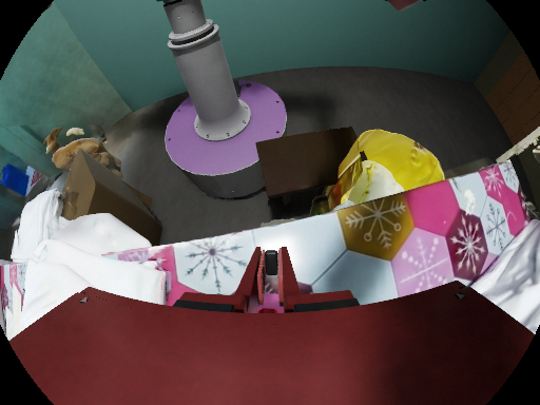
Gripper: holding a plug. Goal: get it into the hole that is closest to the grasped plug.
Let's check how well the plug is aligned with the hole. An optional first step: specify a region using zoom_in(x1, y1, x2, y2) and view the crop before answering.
zoom_in(220, 200, 340, 320)
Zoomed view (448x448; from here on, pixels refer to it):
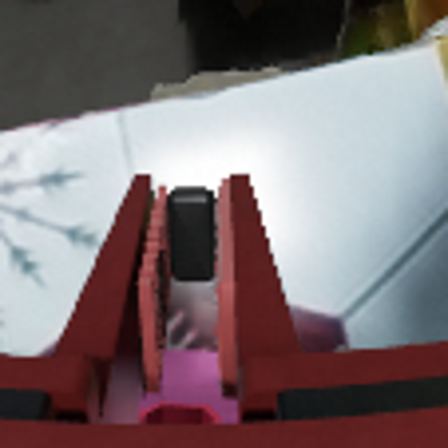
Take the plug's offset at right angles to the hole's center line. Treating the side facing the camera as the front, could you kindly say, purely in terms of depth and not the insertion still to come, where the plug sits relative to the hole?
Behind it
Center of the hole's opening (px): (178, 420)
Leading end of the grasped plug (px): (194, 279)
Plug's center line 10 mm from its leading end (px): (192, 234)
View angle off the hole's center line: 54°
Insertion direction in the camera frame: [0.04, 0.99, 0.10]
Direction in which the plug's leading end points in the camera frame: [0.04, 0.99, 0.11]
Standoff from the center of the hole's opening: 33 mm
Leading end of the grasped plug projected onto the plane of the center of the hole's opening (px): (200, 410)
